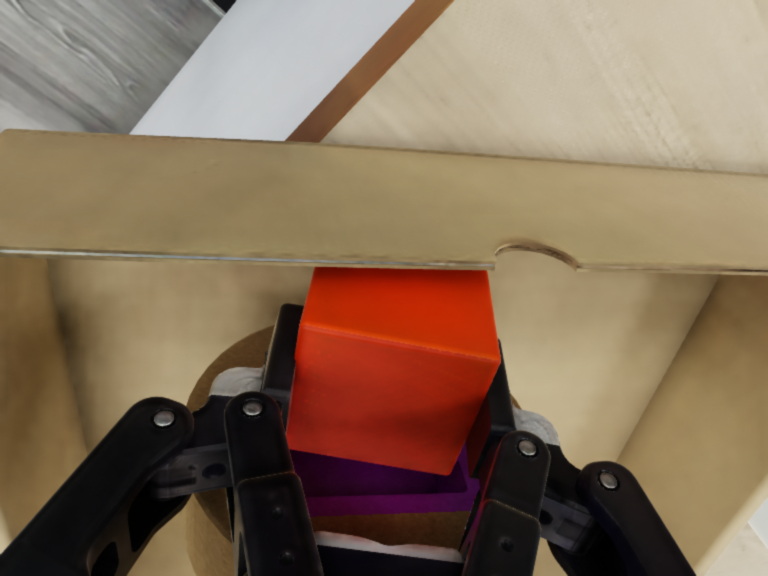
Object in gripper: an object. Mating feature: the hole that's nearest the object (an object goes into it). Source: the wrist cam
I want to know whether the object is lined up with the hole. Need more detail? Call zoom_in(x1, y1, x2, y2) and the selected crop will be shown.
zoom_in(150, 176, 550, 576)
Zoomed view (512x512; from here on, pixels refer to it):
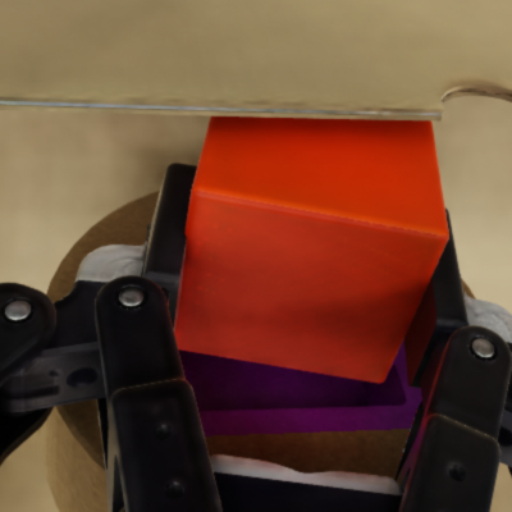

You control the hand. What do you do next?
Swing the object's back end 2.8° further from the camera, pivoting on its leading end. Roll it 11.9° anticlockwise, as seen from its back end. Move the object 5 mm nearer to the camera. Then guide it straight in.

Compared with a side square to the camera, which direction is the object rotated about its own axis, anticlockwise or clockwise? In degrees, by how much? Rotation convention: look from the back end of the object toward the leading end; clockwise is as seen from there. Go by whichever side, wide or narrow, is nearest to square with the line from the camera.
anticlockwise, 7.4°
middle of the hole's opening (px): [279, 315]
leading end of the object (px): [284, 285]
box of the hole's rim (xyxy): [169, 238, 408, 411]
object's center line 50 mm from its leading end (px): [325, 133]
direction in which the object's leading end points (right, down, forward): [-0.19, 0.78, 0.60]
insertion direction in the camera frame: [-0.18, 0.81, 0.55]
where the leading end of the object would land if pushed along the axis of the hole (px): [281, 299]
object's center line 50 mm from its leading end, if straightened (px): [321, 125]
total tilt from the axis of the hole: 3.2°
